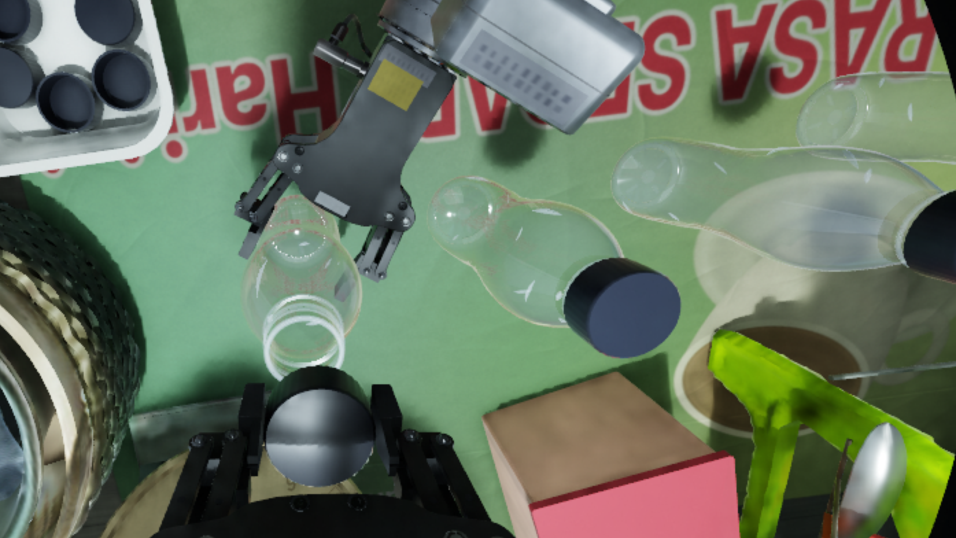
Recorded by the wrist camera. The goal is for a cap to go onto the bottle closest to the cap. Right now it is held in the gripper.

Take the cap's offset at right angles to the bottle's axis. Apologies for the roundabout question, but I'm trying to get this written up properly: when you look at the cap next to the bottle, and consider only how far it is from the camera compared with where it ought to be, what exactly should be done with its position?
Move it closer to the camera
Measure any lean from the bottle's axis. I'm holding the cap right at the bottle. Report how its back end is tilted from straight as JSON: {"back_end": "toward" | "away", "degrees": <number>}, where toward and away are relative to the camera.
{"back_end": "toward", "degrees": 6}
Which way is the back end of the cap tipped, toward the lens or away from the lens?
Toward the lens
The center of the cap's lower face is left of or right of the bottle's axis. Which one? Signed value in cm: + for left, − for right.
-0.4
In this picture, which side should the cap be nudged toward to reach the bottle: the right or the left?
It should be nudged toward the left.
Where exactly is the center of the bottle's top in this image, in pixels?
[304, 354]
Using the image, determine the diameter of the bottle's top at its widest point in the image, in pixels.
81 px
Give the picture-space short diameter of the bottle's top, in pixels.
71 px
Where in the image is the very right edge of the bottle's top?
[345, 351]
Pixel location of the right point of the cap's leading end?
[369, 409]
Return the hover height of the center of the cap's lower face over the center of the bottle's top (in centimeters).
1.7 cm
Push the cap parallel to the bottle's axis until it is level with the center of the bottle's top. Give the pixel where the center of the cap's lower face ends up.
[315, 389]
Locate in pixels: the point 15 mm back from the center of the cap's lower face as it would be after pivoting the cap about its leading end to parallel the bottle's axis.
[319, 438]
